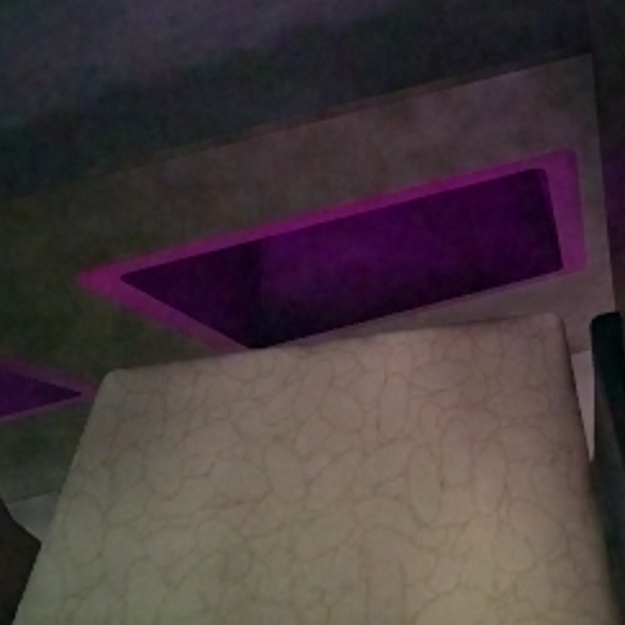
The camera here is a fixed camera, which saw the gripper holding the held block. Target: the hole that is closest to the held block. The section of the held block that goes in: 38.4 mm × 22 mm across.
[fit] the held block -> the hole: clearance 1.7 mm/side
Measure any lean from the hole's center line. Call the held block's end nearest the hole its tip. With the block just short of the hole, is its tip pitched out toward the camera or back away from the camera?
Back away from the camera

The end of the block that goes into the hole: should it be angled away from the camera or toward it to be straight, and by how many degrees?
Toward the camera, 4.3°

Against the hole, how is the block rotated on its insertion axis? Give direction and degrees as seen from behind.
Clockwise 7.4°

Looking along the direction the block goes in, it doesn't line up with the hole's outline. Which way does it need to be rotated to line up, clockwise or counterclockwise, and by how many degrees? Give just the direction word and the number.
counterclockwise 7.4

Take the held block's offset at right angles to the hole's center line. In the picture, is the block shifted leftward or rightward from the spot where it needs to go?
It's shifted leftward.

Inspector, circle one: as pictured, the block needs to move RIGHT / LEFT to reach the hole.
Right

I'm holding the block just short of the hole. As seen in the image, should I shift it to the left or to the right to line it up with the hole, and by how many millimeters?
To the right, 2 mm

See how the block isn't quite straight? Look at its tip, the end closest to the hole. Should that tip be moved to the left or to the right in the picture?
Left

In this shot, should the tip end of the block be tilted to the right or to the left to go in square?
It should be tilted to the left.
